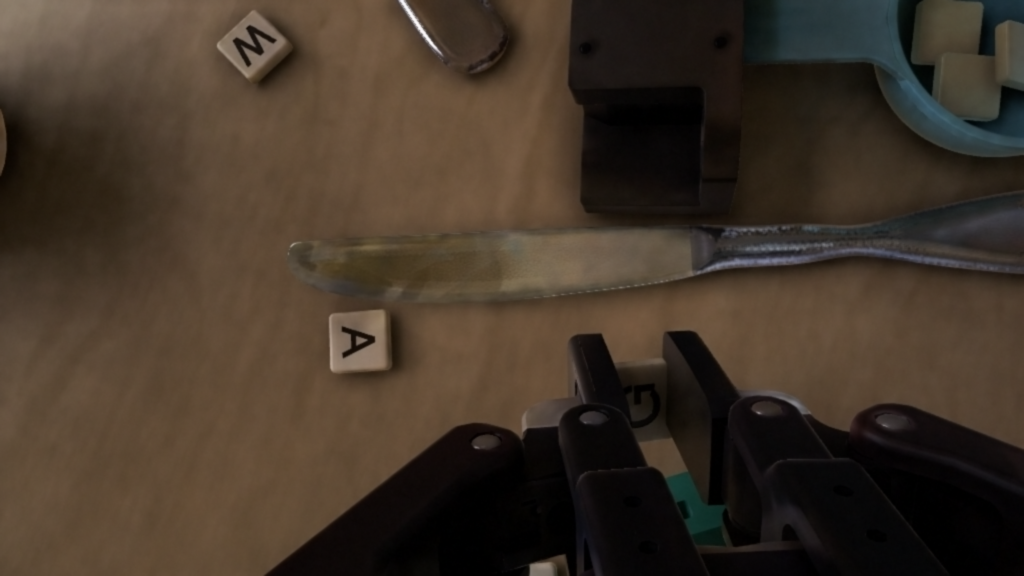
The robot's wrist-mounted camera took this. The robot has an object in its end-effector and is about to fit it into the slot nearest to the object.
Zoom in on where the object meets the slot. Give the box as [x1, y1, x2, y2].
[530, 280, 790, 540]
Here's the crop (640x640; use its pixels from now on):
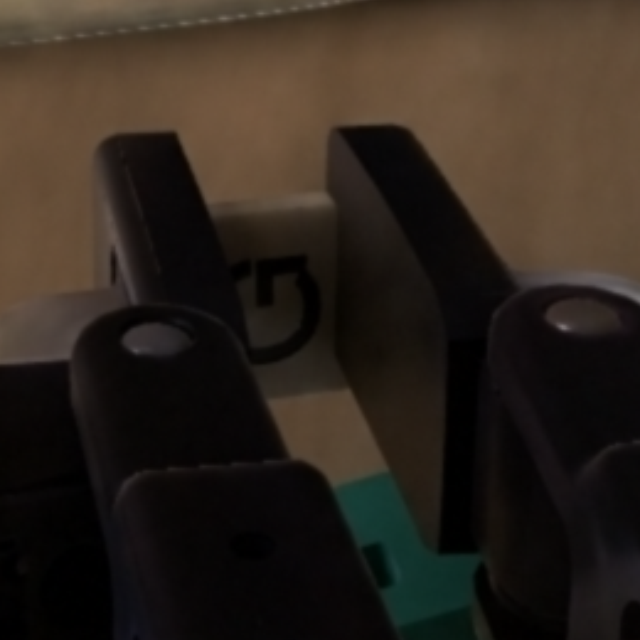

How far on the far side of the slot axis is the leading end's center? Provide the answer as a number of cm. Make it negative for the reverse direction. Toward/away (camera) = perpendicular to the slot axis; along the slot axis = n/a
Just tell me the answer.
0.0

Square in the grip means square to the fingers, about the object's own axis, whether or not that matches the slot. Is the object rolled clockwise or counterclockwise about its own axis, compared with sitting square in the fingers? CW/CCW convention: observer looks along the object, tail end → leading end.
Counterclockwise

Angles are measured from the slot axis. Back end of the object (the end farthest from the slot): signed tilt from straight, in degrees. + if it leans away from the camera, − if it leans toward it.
3.9°

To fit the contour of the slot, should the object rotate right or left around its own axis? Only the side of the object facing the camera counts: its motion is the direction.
Left

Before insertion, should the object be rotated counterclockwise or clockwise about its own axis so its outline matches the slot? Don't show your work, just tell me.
Clockwise
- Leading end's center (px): (255, 394)
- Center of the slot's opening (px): (290, 591)
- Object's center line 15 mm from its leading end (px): (251, 245)
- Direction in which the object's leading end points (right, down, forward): [0.06, 0.97, 0.24]
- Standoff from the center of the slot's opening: 2.2 cm
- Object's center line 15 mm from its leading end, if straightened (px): (215, 255)
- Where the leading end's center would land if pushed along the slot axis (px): (310, 589)
